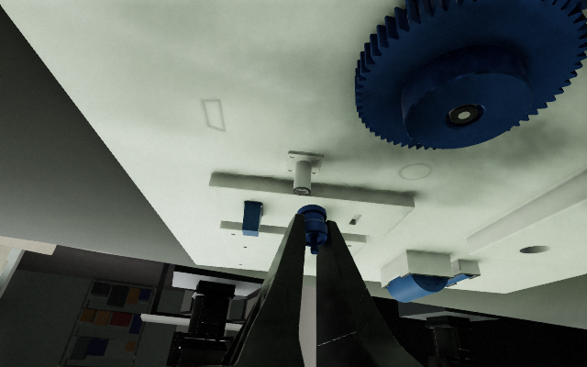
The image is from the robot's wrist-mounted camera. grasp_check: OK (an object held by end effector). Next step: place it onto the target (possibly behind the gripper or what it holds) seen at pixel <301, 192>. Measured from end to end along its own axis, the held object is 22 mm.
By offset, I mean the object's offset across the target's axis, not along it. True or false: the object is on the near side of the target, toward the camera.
False

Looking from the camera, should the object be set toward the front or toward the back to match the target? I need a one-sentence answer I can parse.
It should be set toward the front.

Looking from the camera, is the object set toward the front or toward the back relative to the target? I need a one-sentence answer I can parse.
It is set toward the back.

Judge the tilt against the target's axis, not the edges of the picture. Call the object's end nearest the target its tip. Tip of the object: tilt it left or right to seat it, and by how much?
Right by 5°

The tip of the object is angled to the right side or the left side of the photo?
It is angled to the left side.

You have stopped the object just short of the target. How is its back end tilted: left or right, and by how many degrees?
Right, 5°

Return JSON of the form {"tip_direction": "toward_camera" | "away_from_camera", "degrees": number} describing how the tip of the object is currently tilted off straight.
{"tip_direction": "away_from_camera", "degrees": 16}

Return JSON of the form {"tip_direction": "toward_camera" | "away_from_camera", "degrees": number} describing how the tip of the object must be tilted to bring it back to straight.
{"tip_direction": "toward_camera", "degrees": 16}

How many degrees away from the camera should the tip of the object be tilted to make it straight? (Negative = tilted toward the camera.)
-16°

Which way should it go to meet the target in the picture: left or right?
Left

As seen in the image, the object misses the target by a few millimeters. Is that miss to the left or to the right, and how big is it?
To the right, 5.2 mm
